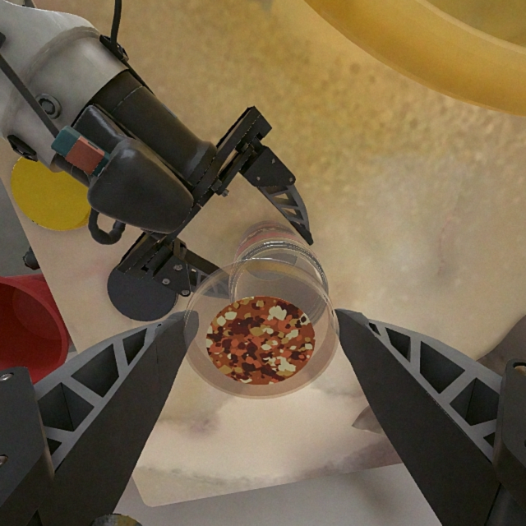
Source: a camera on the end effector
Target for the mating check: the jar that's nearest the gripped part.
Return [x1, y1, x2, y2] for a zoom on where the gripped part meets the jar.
[170, 230, 390, 450]
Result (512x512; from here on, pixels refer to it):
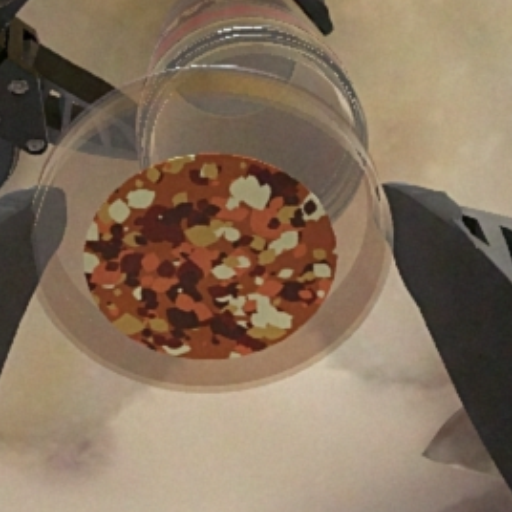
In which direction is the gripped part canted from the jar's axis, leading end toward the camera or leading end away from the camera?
toward
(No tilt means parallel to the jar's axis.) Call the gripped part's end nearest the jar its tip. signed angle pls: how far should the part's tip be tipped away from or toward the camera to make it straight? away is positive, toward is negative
+7°
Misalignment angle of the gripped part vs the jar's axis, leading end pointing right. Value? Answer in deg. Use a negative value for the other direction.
+1
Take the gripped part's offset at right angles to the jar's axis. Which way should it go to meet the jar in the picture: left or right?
Right
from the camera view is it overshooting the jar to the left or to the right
to the left
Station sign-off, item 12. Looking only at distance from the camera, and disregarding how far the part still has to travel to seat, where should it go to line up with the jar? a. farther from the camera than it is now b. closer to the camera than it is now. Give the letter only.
a
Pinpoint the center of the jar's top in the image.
[255, 157]
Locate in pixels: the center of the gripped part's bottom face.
[209, 222]
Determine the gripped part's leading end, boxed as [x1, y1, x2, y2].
[36, 62, 380, 351]
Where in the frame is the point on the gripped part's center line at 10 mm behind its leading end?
[210, 256]
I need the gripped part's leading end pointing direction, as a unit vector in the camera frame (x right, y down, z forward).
[-0.03, -0.38, 0.92]
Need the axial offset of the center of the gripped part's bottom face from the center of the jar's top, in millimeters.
38.1
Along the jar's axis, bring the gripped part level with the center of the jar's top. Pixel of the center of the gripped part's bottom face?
[206, 147]
